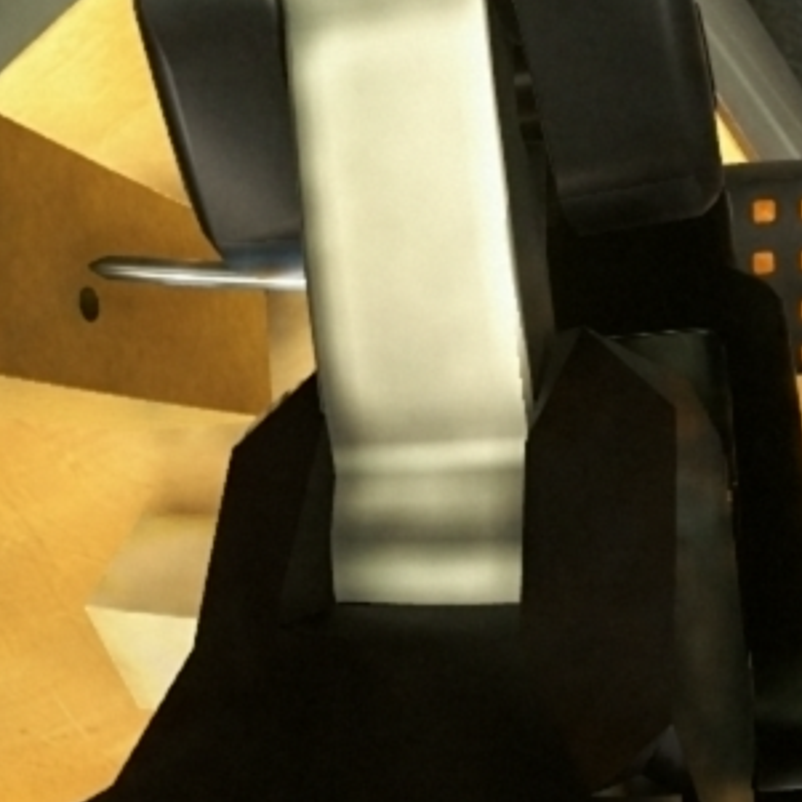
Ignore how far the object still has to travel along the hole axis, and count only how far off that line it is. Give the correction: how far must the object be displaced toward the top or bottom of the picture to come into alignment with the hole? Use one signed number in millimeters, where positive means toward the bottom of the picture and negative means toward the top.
+7 mm
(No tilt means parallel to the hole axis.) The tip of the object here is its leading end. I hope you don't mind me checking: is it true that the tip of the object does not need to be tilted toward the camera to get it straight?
No
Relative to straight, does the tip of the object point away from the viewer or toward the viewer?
away
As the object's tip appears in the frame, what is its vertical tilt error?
Tip tilted up
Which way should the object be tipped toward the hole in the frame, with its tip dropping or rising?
dropping
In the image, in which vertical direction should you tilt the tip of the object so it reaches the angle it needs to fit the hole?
Down
